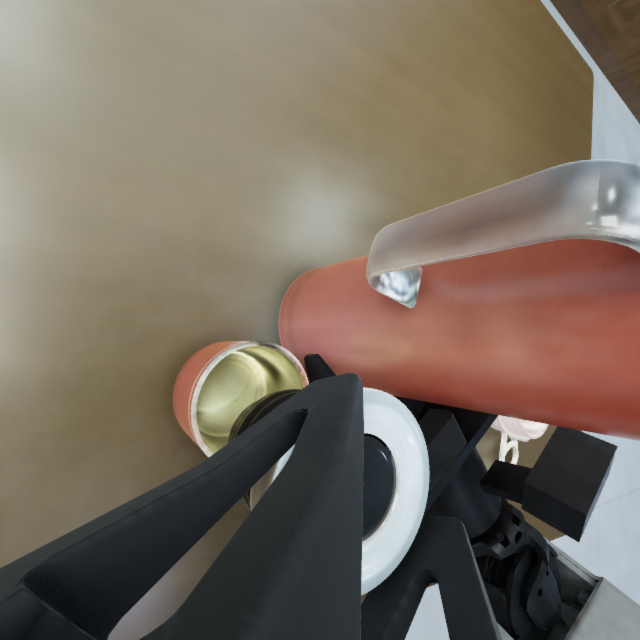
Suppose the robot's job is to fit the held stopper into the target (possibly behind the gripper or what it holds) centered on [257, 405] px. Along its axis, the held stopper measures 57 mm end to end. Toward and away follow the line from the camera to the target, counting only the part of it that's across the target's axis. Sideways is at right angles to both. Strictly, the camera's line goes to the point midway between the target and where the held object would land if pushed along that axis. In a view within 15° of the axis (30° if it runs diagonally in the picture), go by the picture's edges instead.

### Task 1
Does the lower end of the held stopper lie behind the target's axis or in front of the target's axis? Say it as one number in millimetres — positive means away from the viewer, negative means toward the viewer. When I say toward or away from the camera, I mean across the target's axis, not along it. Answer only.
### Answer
-9.3
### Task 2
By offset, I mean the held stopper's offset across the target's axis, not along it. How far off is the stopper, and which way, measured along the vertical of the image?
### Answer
11.0 mm toward the bottom
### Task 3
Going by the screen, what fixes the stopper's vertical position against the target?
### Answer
Bring it higher
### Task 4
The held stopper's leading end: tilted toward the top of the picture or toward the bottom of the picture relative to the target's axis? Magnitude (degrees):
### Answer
1 degree down
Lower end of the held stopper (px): (267,439)
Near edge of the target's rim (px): (205,379)
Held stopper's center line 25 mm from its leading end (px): (300,457)
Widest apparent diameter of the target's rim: 124 px
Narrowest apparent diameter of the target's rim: 106 px
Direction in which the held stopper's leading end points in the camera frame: [-0.55, 0.05, 0.83]
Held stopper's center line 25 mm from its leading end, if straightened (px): (300,458)
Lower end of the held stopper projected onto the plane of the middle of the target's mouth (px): (230,418)
